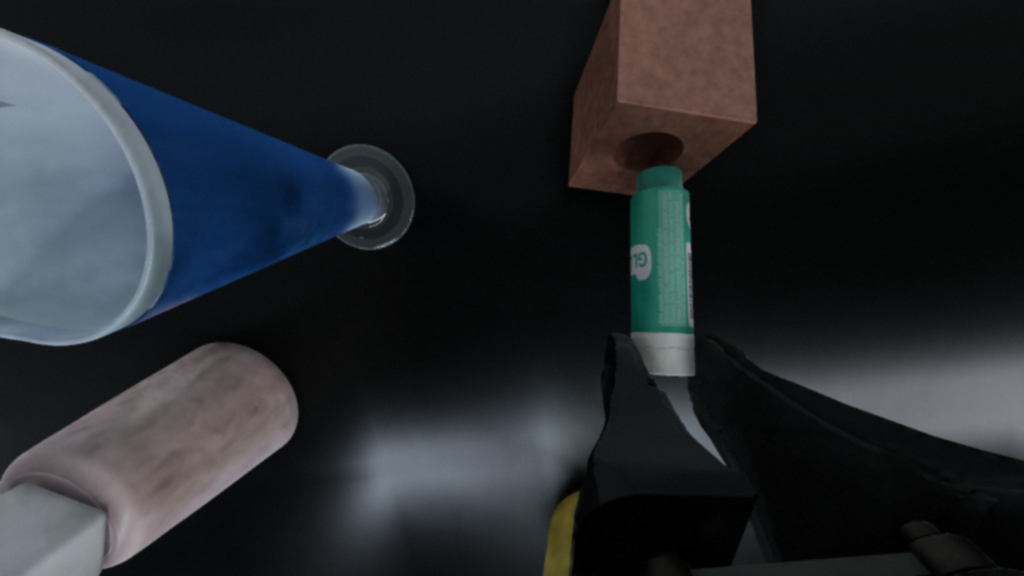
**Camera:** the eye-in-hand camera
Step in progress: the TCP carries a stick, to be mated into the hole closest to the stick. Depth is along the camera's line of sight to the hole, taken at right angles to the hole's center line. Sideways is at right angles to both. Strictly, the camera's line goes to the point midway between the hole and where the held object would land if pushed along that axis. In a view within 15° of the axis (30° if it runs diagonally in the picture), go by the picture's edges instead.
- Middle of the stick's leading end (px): (658, 175)
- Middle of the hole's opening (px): (646, 153)
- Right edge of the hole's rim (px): (683, 148)
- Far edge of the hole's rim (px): (647, 170)
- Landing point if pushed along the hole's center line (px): (658, 172)
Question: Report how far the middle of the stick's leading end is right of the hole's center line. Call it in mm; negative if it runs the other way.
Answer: +3.7
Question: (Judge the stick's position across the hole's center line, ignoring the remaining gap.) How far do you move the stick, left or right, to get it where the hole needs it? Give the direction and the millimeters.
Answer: 3.7 mm left
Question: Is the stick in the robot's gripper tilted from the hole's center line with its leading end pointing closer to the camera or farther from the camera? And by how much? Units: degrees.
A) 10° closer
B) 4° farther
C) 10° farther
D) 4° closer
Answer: D
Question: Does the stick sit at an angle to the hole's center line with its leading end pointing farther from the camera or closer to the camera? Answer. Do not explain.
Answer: Closer
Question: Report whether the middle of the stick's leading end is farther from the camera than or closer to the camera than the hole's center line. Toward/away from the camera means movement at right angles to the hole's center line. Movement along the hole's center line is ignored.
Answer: Farther
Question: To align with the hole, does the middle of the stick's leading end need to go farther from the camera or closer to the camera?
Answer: Closer
